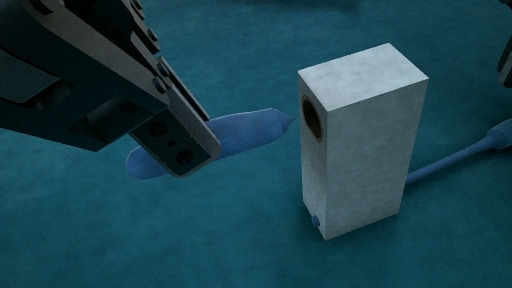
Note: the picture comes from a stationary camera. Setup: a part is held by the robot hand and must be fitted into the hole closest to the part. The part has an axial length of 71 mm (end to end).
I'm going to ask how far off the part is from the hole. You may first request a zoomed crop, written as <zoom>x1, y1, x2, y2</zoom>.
<zoom>180, 40, 320, 180</zoom>
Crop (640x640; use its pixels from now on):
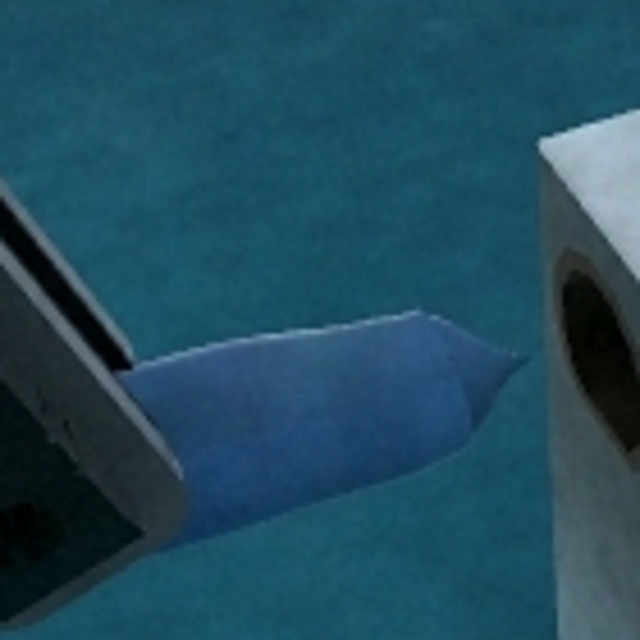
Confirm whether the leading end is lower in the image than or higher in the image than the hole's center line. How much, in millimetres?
2.4 mm higher
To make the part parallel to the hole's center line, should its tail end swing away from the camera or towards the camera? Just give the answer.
Towards
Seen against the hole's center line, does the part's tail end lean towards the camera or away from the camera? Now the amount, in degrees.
5 deg away
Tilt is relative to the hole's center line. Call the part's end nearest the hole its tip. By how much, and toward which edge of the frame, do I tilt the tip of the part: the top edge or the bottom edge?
3° toward the top edge
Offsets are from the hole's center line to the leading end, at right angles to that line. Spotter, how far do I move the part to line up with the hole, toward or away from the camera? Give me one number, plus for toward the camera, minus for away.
-3.7 mm
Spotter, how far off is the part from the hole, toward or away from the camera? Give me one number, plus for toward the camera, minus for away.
+3.7 mm
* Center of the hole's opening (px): (602, 362)
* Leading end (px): (533, 357)
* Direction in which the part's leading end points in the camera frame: [0.96, -0.26, 0.08]
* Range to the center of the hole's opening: 18.3 cm
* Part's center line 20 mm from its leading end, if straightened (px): (325, 425)
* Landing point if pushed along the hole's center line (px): (606, 333)
